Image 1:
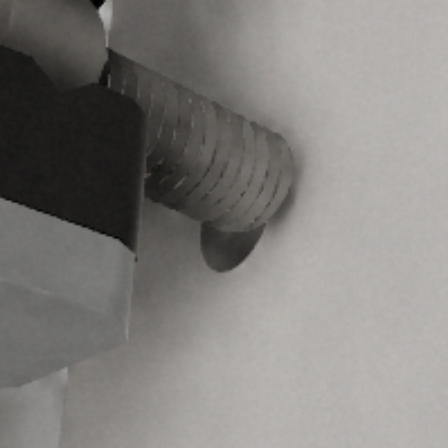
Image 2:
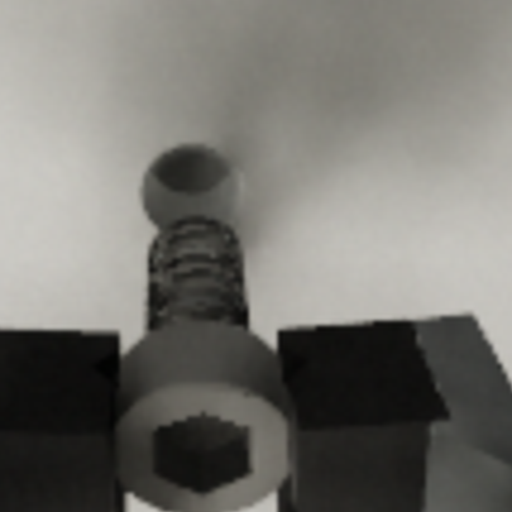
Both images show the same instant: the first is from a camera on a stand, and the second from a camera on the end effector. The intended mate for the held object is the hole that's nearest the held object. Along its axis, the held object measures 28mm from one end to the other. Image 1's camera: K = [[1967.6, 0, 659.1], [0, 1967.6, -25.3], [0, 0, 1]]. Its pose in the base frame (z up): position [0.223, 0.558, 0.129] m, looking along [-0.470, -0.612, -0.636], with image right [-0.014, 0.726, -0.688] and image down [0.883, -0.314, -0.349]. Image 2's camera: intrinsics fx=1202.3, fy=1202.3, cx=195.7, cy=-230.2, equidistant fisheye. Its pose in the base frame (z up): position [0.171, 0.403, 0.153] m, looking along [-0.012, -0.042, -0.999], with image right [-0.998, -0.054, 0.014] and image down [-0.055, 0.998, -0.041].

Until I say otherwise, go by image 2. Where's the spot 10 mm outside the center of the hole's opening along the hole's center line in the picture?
(193, 229)
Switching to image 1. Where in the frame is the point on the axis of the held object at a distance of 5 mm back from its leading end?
(203, 160)
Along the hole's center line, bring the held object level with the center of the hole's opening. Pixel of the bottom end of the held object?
(275, 191)
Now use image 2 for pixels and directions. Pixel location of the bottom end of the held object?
(194, 253)
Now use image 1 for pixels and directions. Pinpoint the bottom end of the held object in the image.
(251, 183)
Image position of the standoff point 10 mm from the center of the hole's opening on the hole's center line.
(122, 176)
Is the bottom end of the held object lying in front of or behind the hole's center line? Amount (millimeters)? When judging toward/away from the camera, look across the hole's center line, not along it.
In front, 4.4 mm
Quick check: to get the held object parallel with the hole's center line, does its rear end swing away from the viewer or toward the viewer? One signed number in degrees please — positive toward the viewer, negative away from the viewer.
-9
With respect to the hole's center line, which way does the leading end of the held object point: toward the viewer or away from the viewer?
Away
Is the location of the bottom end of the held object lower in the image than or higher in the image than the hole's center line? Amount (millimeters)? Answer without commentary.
Higher, 2.5 mm
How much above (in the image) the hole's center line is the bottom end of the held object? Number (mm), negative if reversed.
2.5
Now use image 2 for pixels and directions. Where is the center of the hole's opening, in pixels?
(192, 192)
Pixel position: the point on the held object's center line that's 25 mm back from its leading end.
(201, 426)
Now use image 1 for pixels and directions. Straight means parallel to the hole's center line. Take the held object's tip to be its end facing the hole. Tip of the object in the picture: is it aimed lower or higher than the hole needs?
lower
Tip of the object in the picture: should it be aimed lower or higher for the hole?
higher
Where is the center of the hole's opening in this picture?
(234, 213)
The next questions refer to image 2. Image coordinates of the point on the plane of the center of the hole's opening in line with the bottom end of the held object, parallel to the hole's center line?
(194, 245)
